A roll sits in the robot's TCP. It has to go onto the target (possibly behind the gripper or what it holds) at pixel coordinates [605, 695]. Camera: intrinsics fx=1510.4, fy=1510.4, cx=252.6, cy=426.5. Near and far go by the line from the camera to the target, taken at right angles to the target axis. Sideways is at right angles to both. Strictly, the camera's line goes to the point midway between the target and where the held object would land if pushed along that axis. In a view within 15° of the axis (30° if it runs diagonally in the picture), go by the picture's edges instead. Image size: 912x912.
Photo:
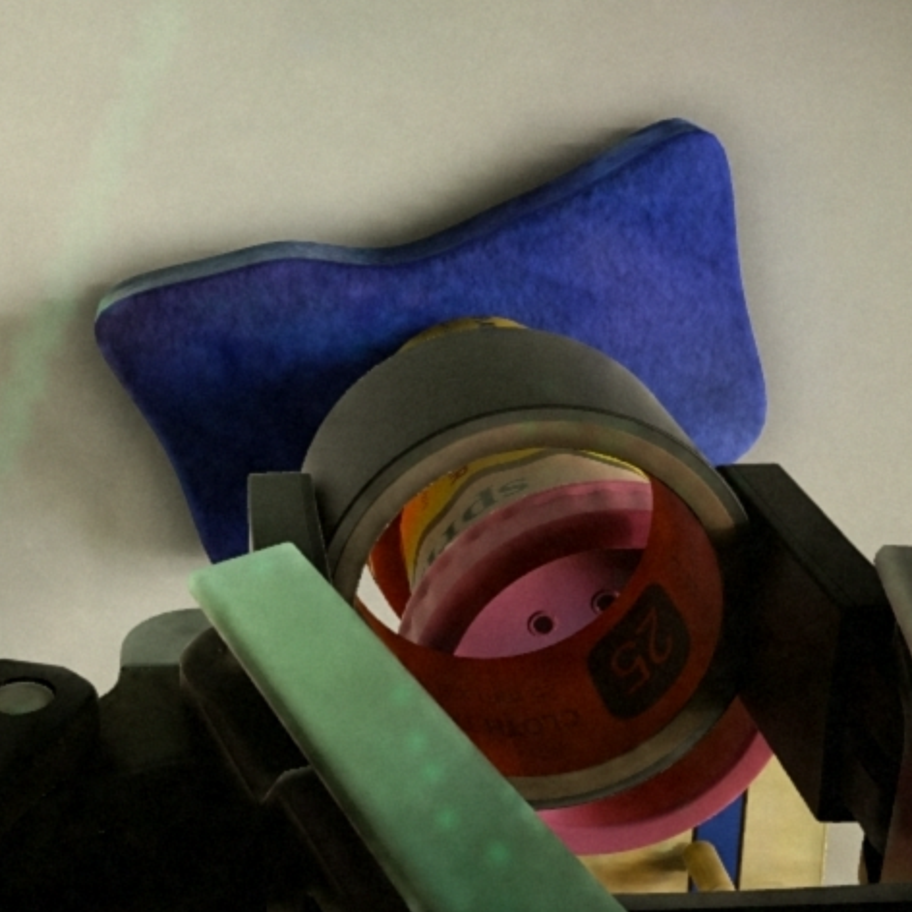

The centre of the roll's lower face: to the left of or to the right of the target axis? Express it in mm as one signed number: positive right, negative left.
-3.3

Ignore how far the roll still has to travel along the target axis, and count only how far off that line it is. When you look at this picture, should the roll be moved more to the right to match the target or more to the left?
right

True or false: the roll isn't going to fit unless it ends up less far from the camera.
False
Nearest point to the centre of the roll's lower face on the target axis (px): x=610, y=706
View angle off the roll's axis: 26°
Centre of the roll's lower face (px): x=492, y=514
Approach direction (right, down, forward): [-0.03, -0.36, 0.93]
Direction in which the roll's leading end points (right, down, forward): [-0.04, -0.35, 0.94]
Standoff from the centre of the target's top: 2.6 mm
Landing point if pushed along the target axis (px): x=488, y=505
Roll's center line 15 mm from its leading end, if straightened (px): x=517, y=572
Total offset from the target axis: 30.6 mm
